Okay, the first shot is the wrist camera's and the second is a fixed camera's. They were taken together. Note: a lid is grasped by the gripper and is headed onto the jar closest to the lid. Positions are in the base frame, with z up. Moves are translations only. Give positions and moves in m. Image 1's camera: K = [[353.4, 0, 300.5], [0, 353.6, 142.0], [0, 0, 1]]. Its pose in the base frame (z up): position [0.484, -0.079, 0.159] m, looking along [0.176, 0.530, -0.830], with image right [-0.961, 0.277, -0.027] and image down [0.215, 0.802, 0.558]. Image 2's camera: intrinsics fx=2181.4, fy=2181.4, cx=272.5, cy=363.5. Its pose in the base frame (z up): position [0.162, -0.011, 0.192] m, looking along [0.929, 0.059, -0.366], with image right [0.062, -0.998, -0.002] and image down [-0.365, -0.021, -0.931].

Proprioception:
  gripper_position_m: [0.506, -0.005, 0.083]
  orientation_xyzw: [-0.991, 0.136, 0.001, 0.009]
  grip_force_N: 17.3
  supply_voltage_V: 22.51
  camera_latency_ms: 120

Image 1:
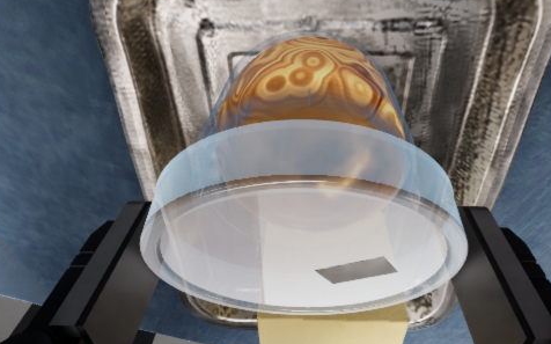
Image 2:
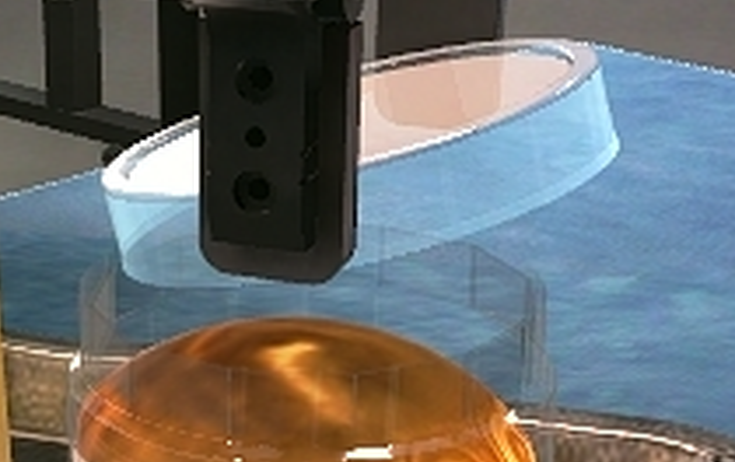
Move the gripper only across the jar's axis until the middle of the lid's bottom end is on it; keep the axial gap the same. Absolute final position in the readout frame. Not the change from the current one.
[0.508, 0.004, 0.083]
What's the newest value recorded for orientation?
[-0.991, 0.136, 0.001, 0.009]
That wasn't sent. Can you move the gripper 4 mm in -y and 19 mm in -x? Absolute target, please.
[0.487, -0.009, 0.083]
